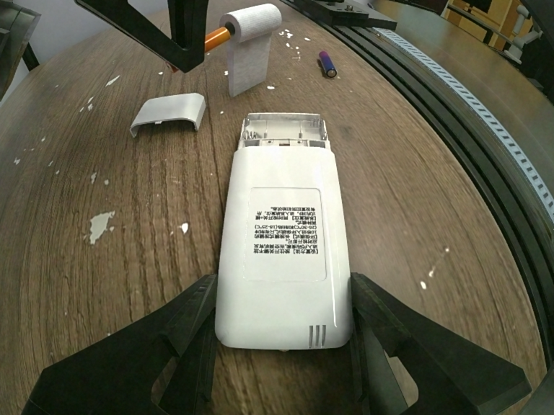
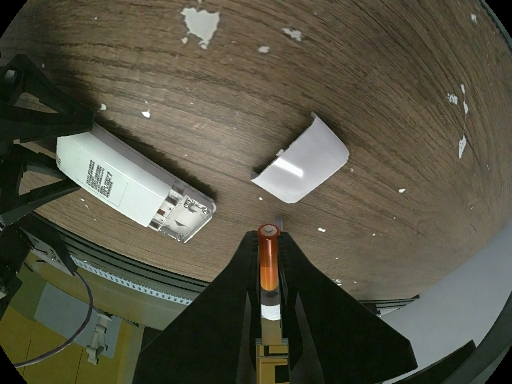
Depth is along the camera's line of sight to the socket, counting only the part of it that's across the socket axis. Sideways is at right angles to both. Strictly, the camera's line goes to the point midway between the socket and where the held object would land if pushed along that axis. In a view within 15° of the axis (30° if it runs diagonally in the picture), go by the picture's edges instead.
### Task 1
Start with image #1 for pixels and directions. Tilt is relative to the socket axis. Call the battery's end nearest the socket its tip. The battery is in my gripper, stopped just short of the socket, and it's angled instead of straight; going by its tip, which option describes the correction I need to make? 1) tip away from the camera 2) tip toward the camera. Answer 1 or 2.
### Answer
1
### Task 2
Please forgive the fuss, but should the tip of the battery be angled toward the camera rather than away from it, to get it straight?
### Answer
No
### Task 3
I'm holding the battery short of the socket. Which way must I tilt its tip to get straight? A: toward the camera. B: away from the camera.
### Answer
B
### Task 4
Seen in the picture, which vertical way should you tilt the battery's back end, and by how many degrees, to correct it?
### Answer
Up, 8°
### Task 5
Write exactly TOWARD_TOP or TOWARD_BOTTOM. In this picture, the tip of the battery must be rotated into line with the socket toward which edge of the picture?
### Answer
TOWARD_BOTTOM
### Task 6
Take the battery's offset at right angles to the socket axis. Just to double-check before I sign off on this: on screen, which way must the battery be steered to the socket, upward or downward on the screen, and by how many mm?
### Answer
Upward, 1.9 mm
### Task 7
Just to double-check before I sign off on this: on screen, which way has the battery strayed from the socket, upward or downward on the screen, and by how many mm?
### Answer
Downward, 1.9 mm
